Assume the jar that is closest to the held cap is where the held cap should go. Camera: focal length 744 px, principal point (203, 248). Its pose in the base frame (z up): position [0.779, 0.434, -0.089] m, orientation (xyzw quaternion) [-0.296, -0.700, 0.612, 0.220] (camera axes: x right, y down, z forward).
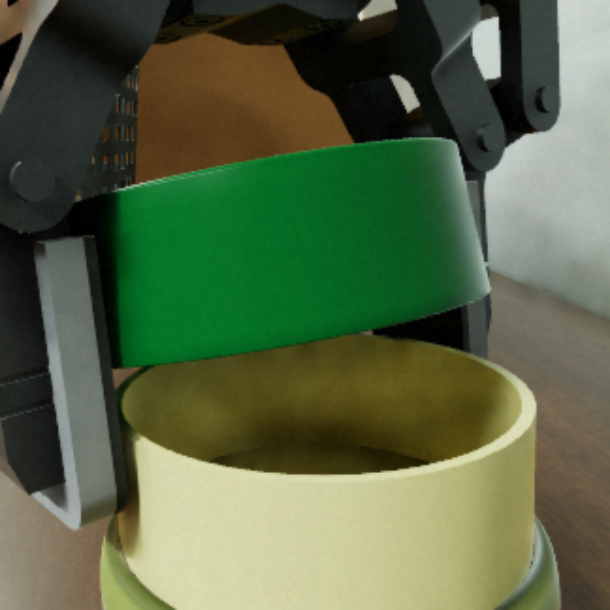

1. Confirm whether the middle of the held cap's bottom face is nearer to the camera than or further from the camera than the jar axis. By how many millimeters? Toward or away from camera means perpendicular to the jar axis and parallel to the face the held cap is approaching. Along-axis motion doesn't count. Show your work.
Lower end at (269, 322), jar at (314, 387)
Gap along the axis ≈ 7.8 mm
Pushed straight on, it lands at (271, 367)
Its miss has a component of 20.3 px further from the camera
Scale that way ≈ 2.08 px/mm
Offset = 20.3 / 2.08 = 9.8 mm
Final answer: 9.8 mm further
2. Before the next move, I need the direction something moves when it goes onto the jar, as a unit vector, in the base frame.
[0.00, 0.00, -1.00]
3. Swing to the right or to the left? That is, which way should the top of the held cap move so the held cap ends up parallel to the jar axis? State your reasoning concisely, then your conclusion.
Lower end at (269, 322)
20 mm back along its center line: (248, 201)
If it were straight, that would be at (264, 200)
The difference has a component of 17.5 px to the left
At about 6.2 px/mm, that's 17.5 / 6.2 = 2.8 mm
Its top leans asin(2.8 / 20) = 8° that way, so its lower end points to the right
Final answer: Right
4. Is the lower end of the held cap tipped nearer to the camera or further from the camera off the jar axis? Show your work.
If it were straight, the held cap would be seen about 75° from end-on
It's seen about 85° from end-on
Its top leans 85 - 75 = 10° further from the camera, so its lower end points nearer to the camera
Final answer: Nearer
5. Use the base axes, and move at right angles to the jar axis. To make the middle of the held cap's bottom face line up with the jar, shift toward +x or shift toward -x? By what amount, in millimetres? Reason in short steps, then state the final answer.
Move to the right ≈ 6.5 mm, along [-0.65, 0.76, 0.00]
Move further from the camera ≈ -9.7 mm, along [-0.76, -0.65, 0.00]
x: 6.5 × -0.65 + -9.7 × -0.76 = 3.1 mm
Final answer: 3.1 mm +x
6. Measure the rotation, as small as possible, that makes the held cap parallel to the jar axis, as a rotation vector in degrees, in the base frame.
[-12, 1, 0]
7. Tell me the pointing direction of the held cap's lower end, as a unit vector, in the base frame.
[0.03, 0.21, -0.98]
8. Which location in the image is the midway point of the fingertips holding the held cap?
(280, 431)
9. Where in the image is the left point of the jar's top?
(113, 390)
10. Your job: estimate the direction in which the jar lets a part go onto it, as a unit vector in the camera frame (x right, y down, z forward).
[0.05, 0.99, 0.15]
